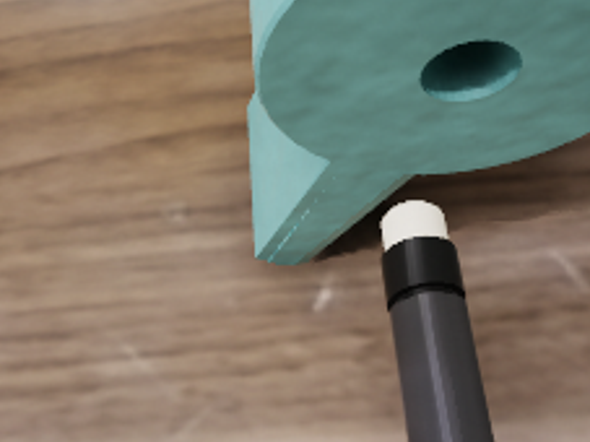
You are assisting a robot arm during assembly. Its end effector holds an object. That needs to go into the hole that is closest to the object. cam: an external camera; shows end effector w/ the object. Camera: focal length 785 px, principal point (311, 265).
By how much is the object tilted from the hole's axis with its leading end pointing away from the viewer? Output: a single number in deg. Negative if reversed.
10
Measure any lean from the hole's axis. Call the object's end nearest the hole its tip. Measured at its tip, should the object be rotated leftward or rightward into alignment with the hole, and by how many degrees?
Rightward, 2°
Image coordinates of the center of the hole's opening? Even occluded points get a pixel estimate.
(470, 72)
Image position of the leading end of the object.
(411, 215)
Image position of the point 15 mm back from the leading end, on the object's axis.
(434, 351)
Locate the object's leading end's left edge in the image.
(380, 221)
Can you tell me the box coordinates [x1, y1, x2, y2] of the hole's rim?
[420, 40, 522, 101]
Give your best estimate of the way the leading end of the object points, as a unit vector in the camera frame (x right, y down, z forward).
[-0.07, -0.84, 0.53]
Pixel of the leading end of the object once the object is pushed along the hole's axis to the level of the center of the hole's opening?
(393, 82)
